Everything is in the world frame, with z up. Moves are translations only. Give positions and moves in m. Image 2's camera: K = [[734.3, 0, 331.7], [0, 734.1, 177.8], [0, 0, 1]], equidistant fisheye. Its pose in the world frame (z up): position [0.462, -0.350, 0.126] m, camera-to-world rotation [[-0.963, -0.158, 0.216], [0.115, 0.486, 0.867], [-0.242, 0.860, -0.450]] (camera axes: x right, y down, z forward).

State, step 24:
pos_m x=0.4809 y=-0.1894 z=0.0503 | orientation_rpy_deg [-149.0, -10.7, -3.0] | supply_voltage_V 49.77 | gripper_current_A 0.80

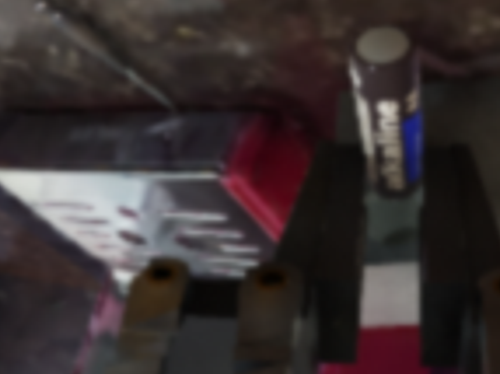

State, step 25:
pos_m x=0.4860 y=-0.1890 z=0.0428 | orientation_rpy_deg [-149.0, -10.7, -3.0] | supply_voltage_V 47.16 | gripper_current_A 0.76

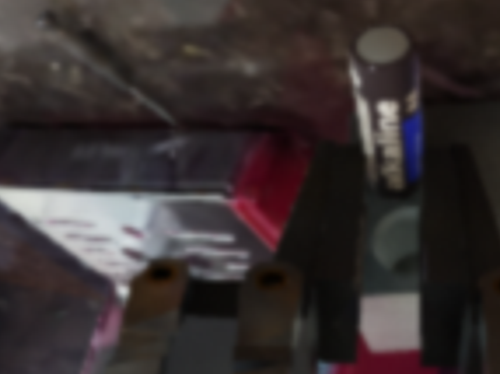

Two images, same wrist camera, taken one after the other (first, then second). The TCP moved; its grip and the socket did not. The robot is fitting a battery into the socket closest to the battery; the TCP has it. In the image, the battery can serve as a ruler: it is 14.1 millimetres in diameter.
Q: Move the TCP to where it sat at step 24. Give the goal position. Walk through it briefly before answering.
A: Now at x=0.4860 y=-0.1890 z=0.0428
Move by x=-0.0051 y=-0.0004 z=0.0075
x: 0.4860 - 0.0051 = 0.4809
y: -0.1890 - 0.0004 = -0.1894
z: 0.0428 + 0.0075 = 0.0503
=> x=0.4809 y=-0.1894 z=0.0503

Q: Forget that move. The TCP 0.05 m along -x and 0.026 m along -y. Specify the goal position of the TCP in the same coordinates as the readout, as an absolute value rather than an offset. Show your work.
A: Now at x=0.4860 y=-0.1890 z=0.0428
Move by x=-0.0500 y=-0.0260 z=0.0000
x: 0.4860 - 0.0500 = 0.4360
y: -0.1890 - 0.0260 = -0.2150
z: 0.0428 + 0.0000 = 0.0428
=> x=0.4360 y=-0.2150 z=0.0428
